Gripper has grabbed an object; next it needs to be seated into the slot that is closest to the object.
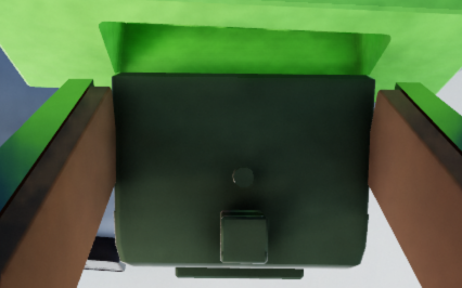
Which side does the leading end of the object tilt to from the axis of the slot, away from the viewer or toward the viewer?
Toward

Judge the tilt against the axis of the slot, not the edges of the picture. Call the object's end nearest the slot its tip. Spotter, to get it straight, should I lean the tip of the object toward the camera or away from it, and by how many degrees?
Away from the camera, 20°

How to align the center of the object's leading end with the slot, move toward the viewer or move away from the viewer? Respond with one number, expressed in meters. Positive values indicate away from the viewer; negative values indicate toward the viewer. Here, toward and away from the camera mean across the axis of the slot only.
0.000

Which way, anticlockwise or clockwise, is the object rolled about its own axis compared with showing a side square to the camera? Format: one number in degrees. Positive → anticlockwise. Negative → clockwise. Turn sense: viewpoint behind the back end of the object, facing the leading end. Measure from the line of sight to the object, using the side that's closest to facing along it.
-3

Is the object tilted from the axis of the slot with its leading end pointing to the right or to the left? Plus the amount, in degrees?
Left, 1°

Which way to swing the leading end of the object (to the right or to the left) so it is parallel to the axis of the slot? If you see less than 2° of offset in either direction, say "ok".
ok

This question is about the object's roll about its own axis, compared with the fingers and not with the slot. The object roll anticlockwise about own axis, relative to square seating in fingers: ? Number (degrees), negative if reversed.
0

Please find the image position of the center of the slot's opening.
[241, 57]

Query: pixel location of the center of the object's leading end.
[241, 79]

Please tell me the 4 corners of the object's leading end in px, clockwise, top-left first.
[109, 71], [378, 74], [354, 85], [124, 83]

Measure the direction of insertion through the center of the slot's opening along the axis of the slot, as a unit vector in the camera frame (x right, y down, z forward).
[0.04, -0.96, 0.27]

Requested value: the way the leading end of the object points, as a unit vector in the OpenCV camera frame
[0.01, -1.00, -0.09]

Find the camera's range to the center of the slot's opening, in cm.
9.1 cm

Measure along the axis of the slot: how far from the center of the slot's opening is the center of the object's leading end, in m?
0.004 m
